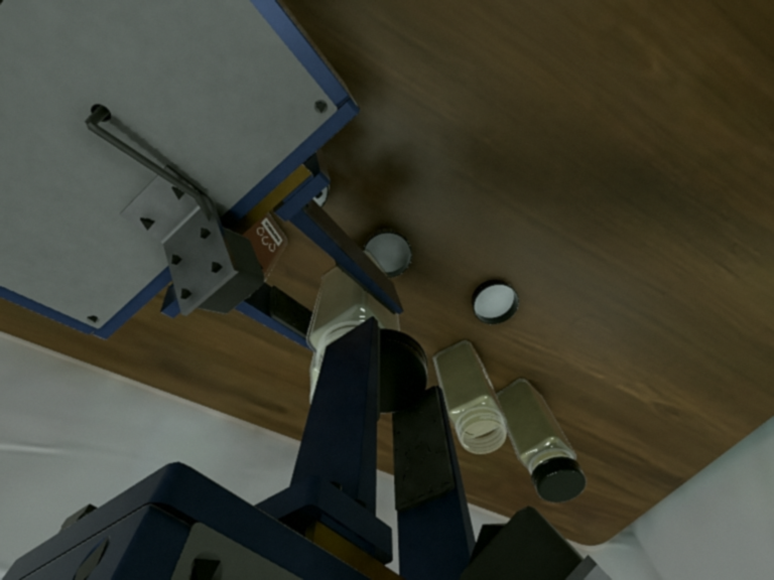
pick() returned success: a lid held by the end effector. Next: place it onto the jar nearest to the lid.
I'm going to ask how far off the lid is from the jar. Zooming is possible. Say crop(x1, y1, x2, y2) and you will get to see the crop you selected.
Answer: crop(250, 250, 450, 450)
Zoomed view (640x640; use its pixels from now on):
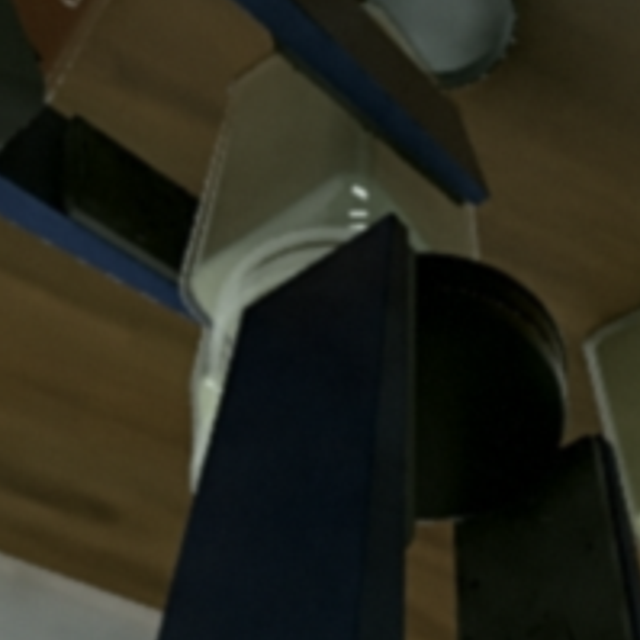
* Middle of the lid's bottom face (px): [425, 364]
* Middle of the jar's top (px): [329, 379]
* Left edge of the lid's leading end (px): [284, 358]
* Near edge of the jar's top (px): [329, 279]
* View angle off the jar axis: 37°
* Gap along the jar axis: 5.0 mm
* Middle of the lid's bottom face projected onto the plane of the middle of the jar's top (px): [424, 344]
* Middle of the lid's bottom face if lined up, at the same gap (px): [328, 400]
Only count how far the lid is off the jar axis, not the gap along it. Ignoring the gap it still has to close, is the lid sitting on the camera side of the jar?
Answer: Yes
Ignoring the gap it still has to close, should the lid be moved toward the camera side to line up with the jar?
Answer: No
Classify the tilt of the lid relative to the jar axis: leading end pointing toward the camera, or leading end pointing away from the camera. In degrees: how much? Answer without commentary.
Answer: 5° toward
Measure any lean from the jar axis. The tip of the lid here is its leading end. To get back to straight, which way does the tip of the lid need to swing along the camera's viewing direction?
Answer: Away from the camera
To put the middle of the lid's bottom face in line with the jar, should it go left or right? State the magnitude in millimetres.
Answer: 14.3 mm left
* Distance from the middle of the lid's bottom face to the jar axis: 15.8 mm
